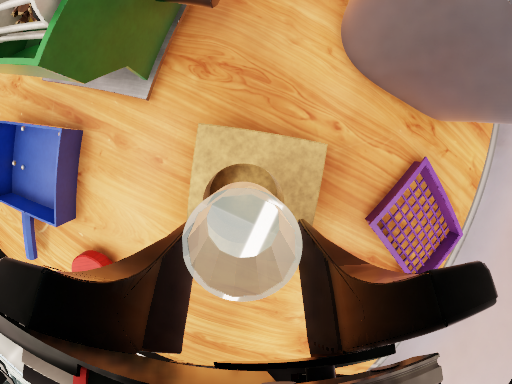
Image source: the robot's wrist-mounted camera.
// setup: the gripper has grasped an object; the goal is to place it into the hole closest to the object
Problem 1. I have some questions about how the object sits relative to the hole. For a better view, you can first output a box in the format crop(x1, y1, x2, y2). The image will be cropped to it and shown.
crop(100, 100, 300, 300)
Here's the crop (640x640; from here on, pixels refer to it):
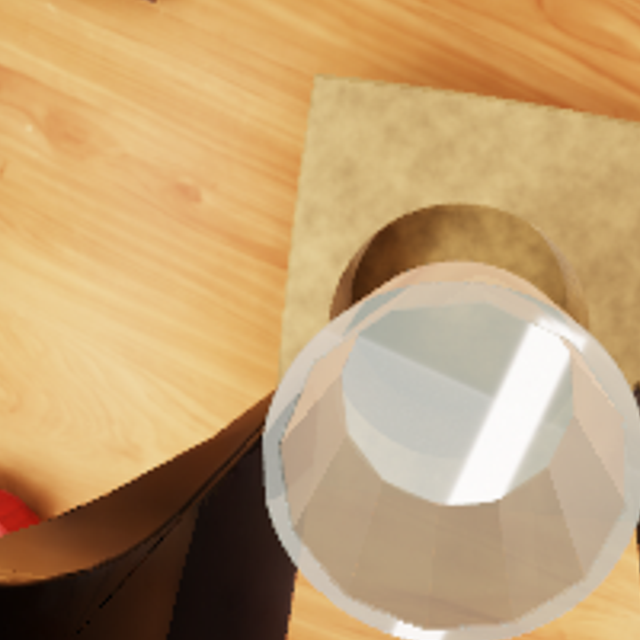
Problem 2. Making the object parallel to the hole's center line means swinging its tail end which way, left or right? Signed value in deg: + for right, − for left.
0.7
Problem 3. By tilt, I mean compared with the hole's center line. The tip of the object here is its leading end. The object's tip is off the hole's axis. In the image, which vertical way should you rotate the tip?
Up
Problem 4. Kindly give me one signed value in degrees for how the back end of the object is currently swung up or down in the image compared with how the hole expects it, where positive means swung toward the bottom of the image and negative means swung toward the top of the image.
-4.4°
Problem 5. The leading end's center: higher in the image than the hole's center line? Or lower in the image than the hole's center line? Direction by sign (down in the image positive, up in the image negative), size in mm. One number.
11
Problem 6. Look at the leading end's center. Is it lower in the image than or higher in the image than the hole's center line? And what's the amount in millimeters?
lower, 11 mm
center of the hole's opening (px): [459, 335]
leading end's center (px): [458, 387]
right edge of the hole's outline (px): [589, 334]
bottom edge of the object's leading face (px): [460, 505]
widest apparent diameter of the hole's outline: 262 px
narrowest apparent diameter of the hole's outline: 254 px
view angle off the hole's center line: 12.5°
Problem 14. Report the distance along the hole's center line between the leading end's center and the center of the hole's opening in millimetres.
Hard to tell when looking along the axis: probably 0 to 11 mm. A look from the side would settle it.
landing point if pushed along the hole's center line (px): [458, 381]
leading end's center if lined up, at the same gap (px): [459, 340]
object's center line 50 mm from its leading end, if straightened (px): [459, 469]
